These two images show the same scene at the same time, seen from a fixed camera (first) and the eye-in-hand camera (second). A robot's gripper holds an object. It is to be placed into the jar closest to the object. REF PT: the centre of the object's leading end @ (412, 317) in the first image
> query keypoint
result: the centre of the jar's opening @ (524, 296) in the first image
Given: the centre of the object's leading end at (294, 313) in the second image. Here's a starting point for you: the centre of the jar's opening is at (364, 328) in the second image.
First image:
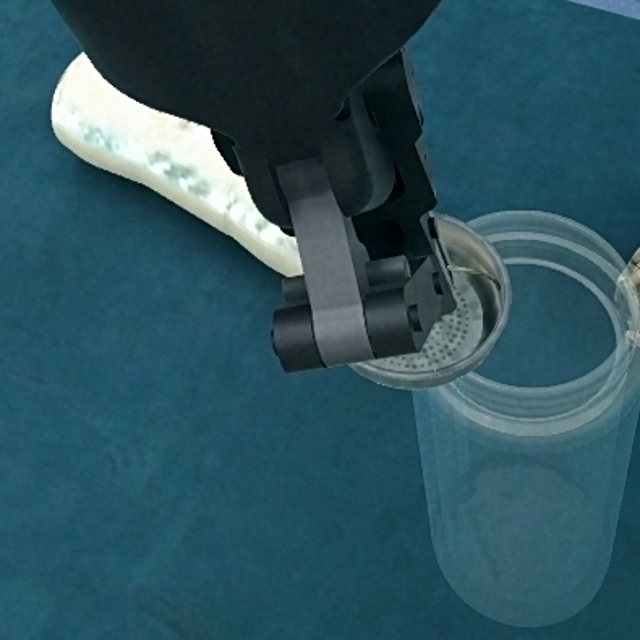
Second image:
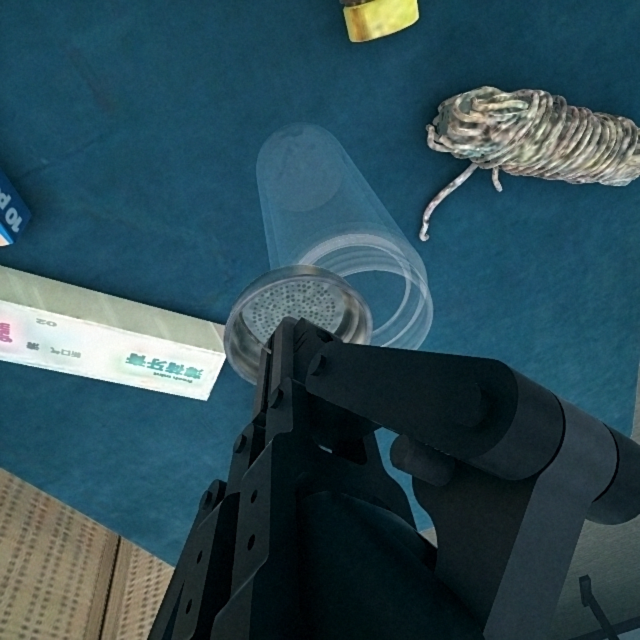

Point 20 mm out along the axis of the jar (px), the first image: (525, 258)
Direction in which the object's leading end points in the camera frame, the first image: [0.20, 0.62, 0.76]
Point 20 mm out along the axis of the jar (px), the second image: (377, 362)
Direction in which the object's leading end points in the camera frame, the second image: [-0.18, -0.61, 0.77]
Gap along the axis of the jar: 3.2 mm
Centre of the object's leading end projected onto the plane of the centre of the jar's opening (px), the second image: (293, 308)
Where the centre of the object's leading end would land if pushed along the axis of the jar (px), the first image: (412, 323)
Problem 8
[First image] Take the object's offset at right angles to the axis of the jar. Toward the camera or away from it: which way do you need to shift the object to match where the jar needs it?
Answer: Away
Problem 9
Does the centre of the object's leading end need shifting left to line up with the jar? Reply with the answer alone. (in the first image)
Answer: No
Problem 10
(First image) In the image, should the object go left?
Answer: No
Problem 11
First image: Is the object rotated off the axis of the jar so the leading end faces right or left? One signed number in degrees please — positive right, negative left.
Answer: -1
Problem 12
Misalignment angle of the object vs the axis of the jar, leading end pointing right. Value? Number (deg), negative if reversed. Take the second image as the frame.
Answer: -1
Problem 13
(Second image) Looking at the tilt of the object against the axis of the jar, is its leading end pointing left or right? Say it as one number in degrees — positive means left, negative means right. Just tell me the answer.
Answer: 1
